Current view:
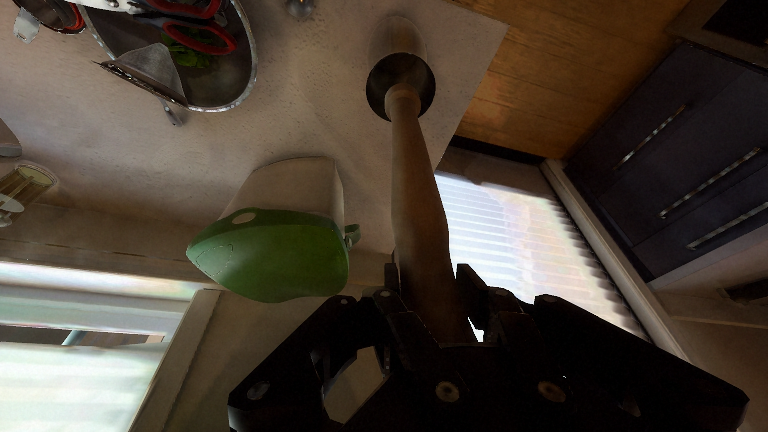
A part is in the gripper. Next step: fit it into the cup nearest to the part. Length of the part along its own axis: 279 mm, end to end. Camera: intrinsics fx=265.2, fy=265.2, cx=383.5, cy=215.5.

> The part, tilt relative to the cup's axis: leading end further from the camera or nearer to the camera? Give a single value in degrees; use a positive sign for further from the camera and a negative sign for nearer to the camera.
-1

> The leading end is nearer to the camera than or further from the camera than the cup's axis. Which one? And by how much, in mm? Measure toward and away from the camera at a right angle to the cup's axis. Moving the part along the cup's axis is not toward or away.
7.2 mm further

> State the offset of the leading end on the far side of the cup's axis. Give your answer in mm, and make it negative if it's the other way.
7.2
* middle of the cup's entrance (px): (400, 90)
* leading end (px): (401, 99)
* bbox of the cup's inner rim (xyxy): [366, 53, 434, 121]
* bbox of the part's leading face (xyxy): [384, 82, 418, 115]
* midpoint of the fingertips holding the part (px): (423, 277)
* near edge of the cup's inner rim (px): (396, 53)
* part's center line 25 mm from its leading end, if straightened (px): (402, 110)
